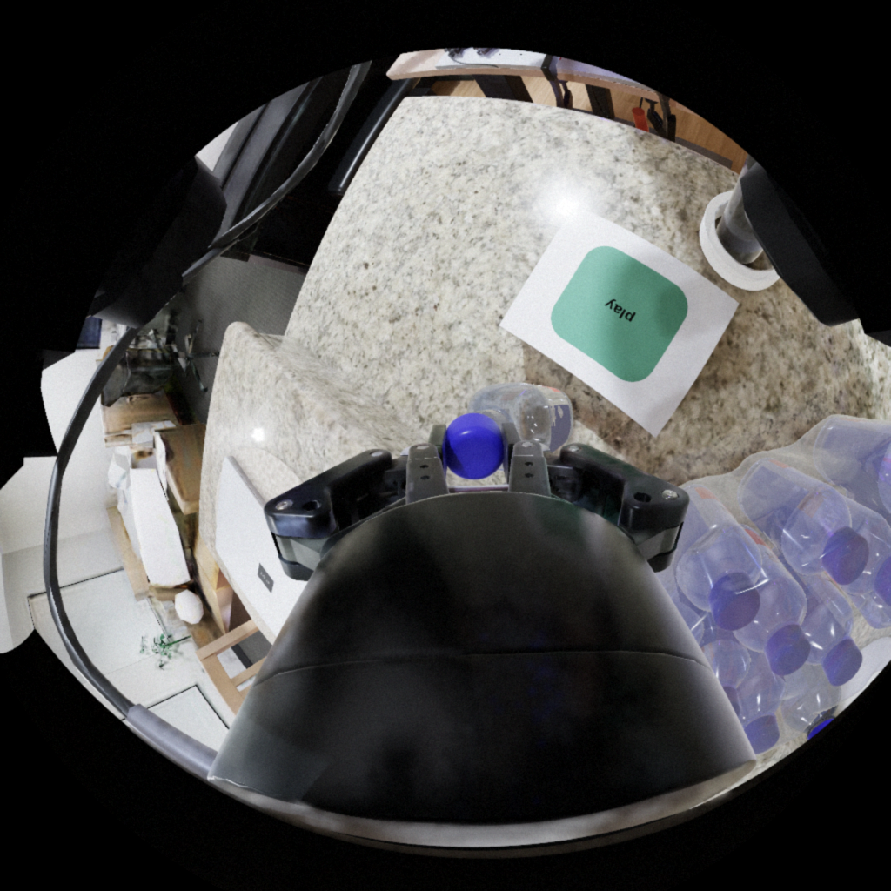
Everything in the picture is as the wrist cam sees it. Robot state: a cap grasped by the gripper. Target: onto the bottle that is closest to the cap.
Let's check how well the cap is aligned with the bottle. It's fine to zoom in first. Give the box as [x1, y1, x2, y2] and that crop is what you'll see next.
[440, 400, 540, 500]
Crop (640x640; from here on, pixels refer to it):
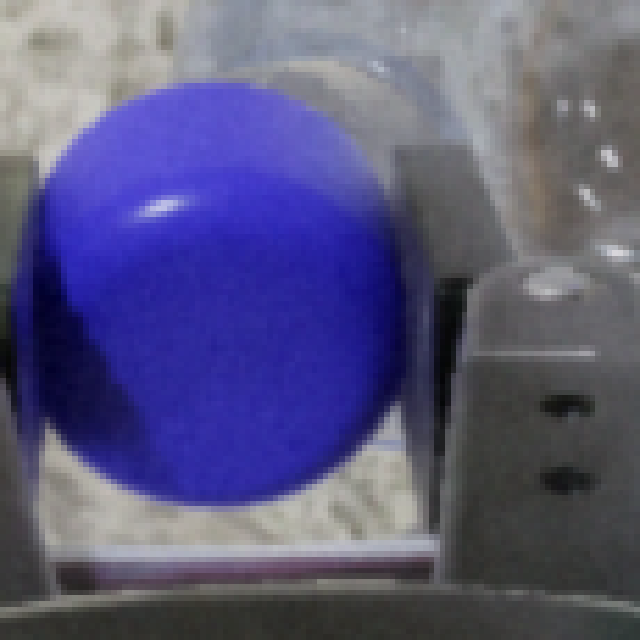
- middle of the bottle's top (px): (262, 208)
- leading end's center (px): (212, 246)
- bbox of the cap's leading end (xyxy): [31, 81, 393, 400]
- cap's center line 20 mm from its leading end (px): (218, 371)
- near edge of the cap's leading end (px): (380, 177)
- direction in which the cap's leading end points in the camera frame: [0.05, -0.49, 0.87]
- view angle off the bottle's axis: 24°
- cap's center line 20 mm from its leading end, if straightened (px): (104, 275)
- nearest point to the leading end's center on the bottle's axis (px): (209, 221)
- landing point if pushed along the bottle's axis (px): (264, 233)

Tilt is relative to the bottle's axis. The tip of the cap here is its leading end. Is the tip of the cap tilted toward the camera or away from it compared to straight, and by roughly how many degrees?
Away from the camera, 19°

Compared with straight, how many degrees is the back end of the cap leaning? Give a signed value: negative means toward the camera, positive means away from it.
-19°

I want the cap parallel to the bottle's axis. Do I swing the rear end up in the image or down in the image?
up

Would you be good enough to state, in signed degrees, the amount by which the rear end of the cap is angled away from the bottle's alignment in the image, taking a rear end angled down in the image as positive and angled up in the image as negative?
+28°
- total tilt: 33°
